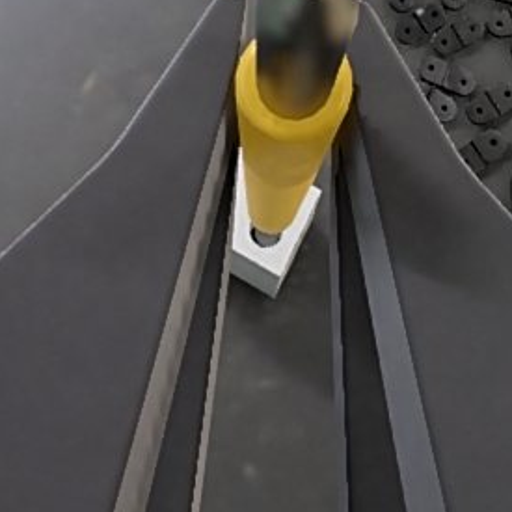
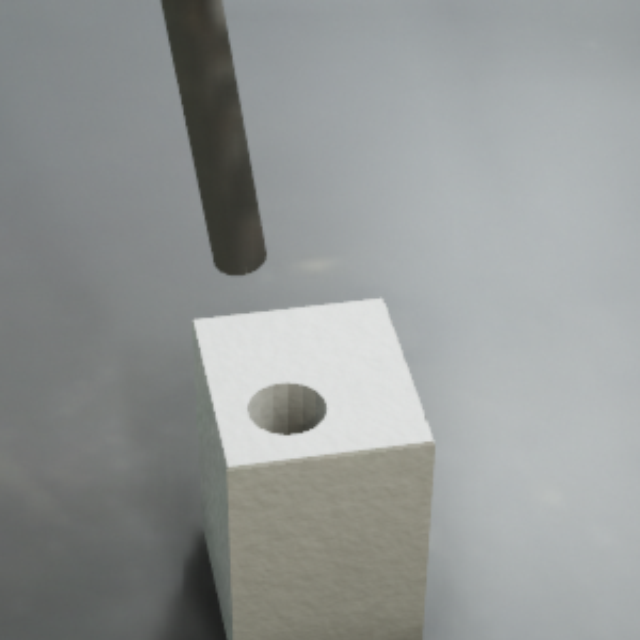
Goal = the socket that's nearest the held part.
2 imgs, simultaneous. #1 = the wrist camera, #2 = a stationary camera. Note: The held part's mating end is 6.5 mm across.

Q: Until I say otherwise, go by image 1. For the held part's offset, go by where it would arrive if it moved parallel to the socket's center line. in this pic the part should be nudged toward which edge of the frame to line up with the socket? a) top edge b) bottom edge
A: a
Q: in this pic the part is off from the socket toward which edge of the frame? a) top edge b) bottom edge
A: b
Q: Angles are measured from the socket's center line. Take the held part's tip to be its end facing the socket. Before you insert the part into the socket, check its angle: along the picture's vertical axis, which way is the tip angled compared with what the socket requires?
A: Up
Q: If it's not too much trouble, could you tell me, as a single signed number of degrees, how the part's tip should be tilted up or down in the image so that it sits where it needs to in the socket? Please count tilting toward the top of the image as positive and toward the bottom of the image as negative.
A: -8°
